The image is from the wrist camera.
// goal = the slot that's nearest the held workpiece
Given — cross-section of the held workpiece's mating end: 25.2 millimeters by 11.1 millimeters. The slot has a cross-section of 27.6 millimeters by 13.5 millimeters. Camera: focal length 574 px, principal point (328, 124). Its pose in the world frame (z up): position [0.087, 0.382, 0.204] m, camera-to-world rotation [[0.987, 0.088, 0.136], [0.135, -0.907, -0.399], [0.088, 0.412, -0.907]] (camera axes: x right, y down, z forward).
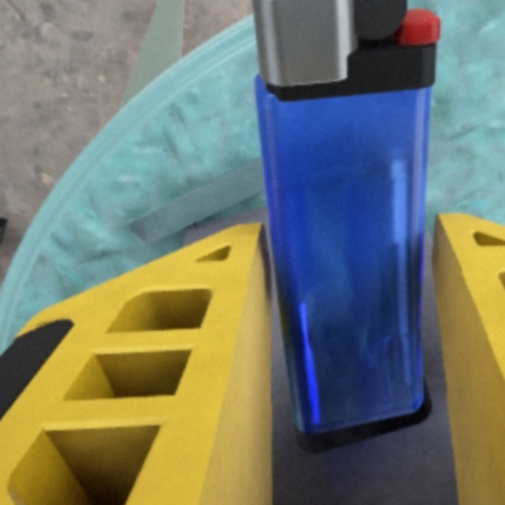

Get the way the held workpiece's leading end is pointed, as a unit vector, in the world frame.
[0.18, -0.98, -0.02]
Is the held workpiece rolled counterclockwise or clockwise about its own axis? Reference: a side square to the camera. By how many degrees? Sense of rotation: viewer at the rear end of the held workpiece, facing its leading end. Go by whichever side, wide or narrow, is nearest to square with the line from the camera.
counterclockwise, 10°
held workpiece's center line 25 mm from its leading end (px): (353, 301)
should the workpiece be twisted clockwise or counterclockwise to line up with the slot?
clockwise
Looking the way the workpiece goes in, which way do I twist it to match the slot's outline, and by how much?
Clockwise, 3°
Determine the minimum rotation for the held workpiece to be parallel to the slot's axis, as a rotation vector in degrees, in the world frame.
[-1, -1, 12]
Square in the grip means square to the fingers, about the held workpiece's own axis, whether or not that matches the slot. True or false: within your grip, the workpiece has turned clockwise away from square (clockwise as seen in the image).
False
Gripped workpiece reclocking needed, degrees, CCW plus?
-8°
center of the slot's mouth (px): (362, 409)
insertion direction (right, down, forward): [0.26, 0.87, 0.42]
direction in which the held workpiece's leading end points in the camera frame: [0.04, 0.90, 0.44]
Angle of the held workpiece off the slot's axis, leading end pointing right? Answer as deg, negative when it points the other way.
-12
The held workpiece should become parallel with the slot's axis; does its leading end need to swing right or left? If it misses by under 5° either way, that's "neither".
right
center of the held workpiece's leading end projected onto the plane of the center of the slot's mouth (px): (362, 418)
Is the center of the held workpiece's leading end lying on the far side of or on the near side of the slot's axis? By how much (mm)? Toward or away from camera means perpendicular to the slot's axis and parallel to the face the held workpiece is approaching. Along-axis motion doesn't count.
near side, 1.9 mm
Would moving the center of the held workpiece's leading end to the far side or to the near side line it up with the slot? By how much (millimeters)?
far side, 1.9 mm
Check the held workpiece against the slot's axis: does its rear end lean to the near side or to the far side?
near side
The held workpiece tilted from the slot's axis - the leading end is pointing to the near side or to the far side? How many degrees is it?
far side, 3°
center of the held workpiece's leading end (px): (356, 401)
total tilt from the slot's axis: 12°
